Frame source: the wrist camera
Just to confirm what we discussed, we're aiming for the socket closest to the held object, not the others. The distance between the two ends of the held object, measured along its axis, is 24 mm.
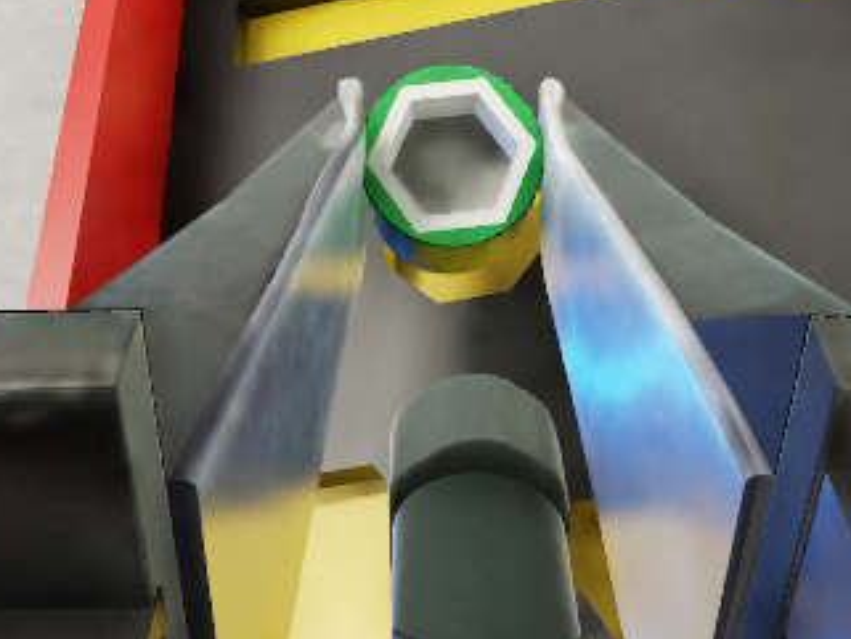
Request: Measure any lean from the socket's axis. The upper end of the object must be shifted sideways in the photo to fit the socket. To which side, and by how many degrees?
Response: Left, 5.2°
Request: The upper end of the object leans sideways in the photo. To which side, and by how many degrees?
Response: Right, 5.2°
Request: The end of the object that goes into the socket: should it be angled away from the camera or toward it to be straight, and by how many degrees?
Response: Toward the camera, 22.0°
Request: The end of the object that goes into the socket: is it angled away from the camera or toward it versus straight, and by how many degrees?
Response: Away from the camera, 22.0°
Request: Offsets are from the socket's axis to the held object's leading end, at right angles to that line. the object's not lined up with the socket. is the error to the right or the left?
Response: to the left
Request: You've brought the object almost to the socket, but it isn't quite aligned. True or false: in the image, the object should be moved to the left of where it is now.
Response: False
